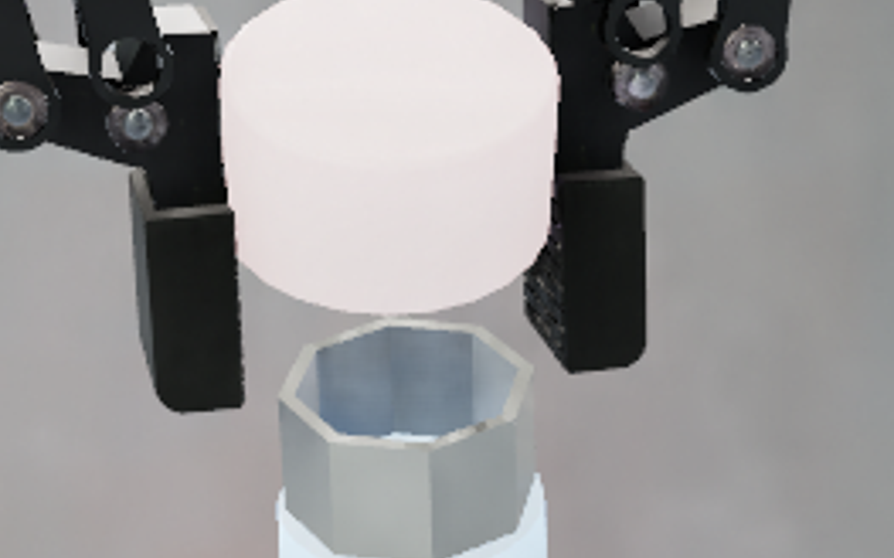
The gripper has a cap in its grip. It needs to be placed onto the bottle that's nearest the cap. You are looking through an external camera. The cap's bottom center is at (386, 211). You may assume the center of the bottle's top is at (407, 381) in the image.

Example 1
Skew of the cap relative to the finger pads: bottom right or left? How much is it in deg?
0 degrees
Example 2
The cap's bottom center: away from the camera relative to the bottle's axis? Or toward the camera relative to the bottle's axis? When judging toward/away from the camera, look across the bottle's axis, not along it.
Toward
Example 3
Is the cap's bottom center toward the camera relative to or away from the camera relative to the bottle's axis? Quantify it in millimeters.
Toward, 4.2 mm
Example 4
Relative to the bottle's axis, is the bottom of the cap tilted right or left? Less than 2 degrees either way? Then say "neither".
Left
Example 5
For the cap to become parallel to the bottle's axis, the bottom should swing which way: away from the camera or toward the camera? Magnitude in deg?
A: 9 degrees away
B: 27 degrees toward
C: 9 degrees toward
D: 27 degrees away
C
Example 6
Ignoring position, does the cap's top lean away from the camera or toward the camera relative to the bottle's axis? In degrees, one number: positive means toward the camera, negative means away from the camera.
9
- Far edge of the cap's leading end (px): (384, 116)
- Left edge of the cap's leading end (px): (220, 210)
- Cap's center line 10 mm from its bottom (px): (388, 121)
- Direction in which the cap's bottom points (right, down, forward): [-0.06, 0.82, 0.58]
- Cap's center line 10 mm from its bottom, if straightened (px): (382, 112)
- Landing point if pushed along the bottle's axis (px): (394, 405)
